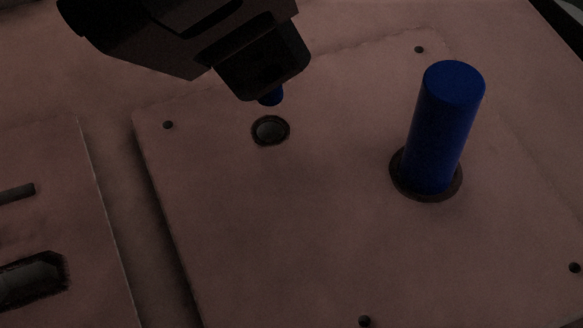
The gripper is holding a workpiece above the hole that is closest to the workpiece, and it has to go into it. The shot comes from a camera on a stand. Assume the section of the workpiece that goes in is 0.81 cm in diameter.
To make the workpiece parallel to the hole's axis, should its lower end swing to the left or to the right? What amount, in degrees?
6° left
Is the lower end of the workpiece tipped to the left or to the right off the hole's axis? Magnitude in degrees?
6° right
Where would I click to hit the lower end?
(270, 96)
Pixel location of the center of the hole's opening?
(270, 131)
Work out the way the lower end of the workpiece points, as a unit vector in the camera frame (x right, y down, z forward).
[0.09, 0.54, 0.84]
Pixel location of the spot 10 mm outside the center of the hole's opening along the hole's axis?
(270, 110)
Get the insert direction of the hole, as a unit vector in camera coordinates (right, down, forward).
[-0.02, 0.58, 0.82]
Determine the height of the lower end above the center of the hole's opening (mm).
16
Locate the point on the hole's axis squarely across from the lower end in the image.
(270, 97)
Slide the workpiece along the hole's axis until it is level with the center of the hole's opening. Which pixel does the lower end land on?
(270, 130)
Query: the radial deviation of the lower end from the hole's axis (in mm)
0
